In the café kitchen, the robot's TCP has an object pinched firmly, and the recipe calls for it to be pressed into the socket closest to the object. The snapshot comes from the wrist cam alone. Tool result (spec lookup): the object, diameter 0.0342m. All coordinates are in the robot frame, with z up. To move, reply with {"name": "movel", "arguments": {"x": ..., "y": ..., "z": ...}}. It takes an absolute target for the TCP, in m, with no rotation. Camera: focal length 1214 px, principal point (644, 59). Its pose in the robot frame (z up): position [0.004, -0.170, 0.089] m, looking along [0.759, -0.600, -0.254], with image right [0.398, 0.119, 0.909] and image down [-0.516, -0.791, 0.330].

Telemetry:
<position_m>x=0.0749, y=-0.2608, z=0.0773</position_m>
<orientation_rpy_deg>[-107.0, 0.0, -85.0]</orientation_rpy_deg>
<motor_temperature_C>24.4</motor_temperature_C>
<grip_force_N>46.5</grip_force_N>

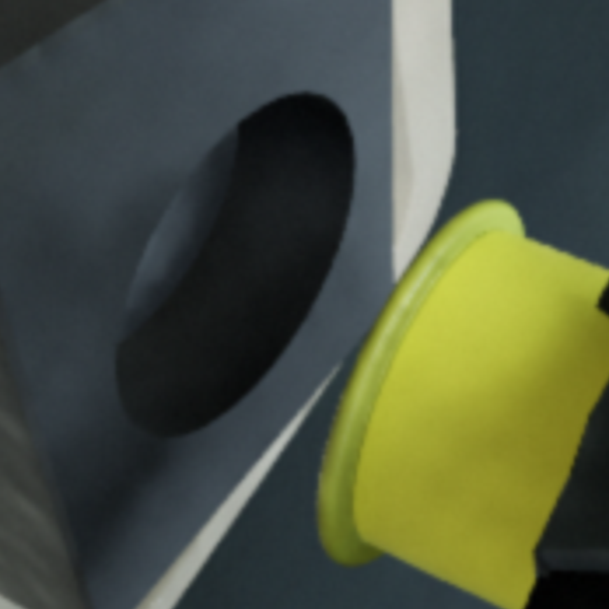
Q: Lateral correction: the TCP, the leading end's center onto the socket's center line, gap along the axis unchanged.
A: {"name": "movel", "arguments": {"x": 0.0773, "y": -0.2597, "z": 0.0773}}
